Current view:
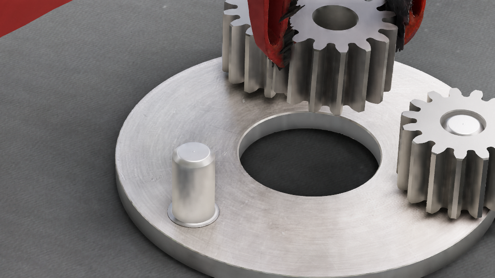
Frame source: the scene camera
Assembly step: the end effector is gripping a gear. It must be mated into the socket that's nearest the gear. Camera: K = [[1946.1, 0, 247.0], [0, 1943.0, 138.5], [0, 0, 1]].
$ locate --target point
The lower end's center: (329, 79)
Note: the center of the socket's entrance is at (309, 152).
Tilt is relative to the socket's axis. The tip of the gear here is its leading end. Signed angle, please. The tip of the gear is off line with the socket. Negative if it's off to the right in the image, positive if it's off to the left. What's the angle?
2°

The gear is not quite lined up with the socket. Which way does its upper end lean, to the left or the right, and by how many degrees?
To the right, 2°

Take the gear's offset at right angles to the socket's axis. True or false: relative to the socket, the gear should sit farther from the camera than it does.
True
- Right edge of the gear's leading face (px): (391, 84)
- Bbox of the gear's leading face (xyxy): [267, 45, 390, 115]
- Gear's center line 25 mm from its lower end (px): (335, 18)
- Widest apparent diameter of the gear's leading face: 123 px
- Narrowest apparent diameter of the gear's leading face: 69 px
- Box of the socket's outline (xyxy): [239, 111, 380, 195]
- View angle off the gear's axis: 55°
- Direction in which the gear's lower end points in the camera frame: [-0.05, 0.80, 0.59]

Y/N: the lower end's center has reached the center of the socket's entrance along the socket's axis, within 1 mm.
No
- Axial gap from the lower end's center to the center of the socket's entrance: 33.5 mm
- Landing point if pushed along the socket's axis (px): (325, 158)
